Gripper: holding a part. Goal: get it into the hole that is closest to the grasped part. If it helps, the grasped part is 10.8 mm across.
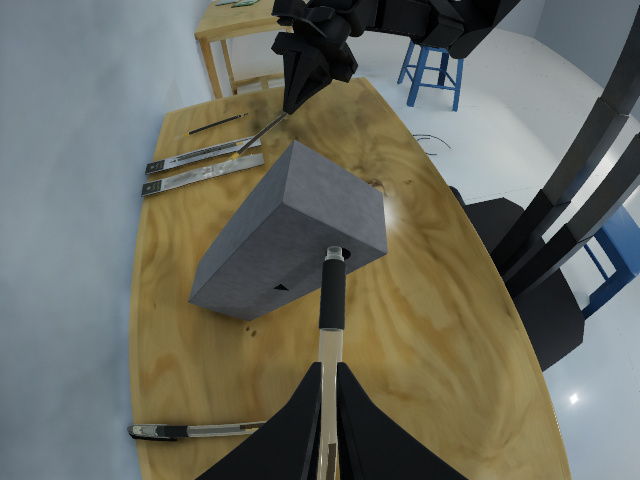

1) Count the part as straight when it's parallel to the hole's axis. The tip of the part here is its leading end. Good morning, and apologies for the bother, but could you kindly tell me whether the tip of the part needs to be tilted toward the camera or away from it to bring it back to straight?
Away
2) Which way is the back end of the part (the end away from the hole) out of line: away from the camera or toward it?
Away from the camera
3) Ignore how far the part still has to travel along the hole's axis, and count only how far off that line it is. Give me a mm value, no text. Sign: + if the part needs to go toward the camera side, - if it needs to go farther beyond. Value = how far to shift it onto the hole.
-7.4
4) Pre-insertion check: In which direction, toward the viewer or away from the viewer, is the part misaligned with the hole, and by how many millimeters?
Toward the viewer, 7.4 mm
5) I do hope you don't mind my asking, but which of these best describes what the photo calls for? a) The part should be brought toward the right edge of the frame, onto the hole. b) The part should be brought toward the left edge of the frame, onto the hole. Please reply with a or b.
a
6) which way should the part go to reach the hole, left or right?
right
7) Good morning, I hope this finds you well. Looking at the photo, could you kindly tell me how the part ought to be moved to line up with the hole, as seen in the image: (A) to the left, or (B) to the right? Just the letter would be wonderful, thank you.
B
